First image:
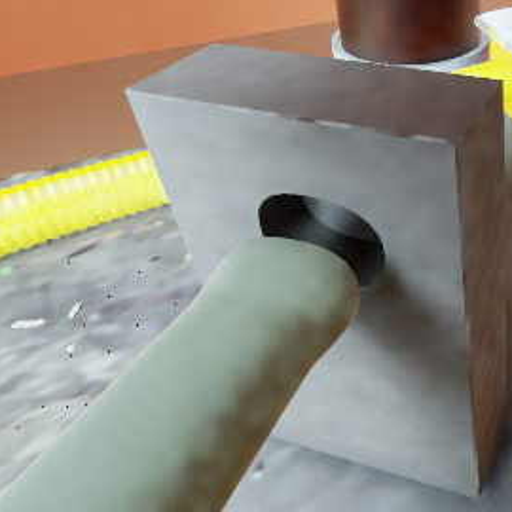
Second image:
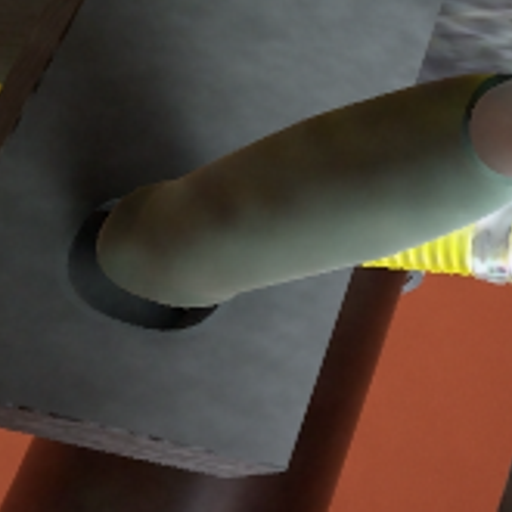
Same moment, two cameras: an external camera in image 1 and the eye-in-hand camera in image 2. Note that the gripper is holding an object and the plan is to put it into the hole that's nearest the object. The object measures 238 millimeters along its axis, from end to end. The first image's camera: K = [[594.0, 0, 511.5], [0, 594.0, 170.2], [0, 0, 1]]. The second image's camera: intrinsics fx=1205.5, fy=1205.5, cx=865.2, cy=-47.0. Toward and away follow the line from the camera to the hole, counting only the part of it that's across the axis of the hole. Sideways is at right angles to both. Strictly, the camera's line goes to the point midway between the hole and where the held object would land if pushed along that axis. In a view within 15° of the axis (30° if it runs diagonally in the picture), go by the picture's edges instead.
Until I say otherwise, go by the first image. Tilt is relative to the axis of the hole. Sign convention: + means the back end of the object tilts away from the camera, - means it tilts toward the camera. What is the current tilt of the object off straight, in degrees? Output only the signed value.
-7
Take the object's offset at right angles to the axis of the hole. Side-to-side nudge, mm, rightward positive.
-1.5 mm
